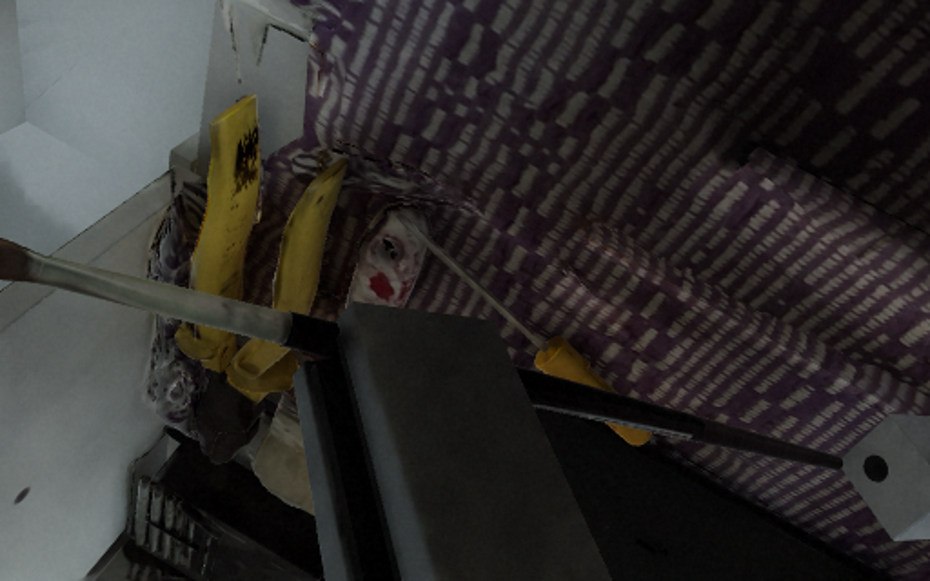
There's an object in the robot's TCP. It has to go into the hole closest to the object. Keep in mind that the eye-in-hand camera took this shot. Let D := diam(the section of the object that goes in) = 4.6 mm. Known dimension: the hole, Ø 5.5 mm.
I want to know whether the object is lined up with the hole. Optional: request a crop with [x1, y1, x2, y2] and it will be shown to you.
[730, 350, 930, 550]
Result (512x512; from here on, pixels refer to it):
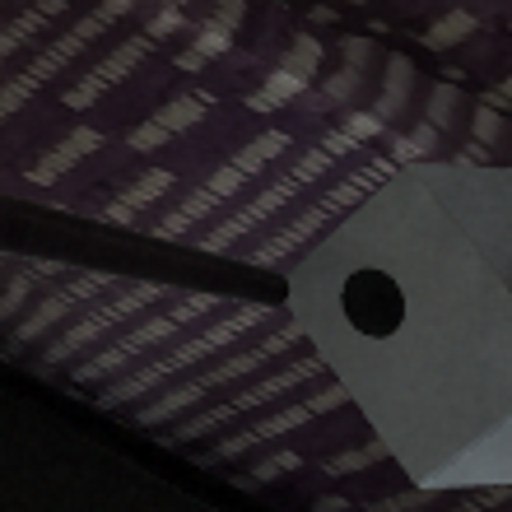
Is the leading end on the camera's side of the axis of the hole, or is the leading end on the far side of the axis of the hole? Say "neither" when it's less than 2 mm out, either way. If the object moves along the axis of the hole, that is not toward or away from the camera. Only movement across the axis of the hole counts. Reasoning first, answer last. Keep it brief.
Leading end at [278, 290], hole at [372, 302]
Gap along the axis ≈ 4.4 mm
Pushed straight in, it lands at [311, 290]
Its miss has a component of 59.6 px away from the camera
Scale that way ≈ 10.08 px/mm
Offset = 59.6 / 10.08 = 5.9 mm
Final answer: far side
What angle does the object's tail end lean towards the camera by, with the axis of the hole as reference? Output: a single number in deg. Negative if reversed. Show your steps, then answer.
Leading end at [278, 290]
30 mm back along its center line: [81, 242]
If it were straight, that would be at [29, 287]
The difference has a component of 48.9 px towards the camera
At about 9.26 px/mm, that's 48.9 / 9.26 = 5.3 mm
Its tail end leans asin(5.3 / 30) = 10° that way, so its leading end points away from the camera
Final answer: 10
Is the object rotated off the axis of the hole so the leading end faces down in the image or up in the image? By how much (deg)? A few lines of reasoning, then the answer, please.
Leading end at [278, 290]
30 mm back along its center line: [81, 242]
If it were straight, that would be at [29, 287]
The difference has a component of 44.8 px up in the image
At about 12.35 px/mm, that's 44.8 / 12.35 = 3.6 mm
Its tail end leans asin(3.6 / 30) = 7° that way, so its leading end points down in the image
Final answer: 7 degrees down
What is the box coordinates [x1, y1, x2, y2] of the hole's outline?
[344, 270, 402, 334]
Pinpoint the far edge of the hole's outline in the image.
[344, 302]
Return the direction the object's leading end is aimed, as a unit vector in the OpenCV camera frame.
[0.81, 0.26, 0.52]
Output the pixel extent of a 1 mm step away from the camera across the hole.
10.4
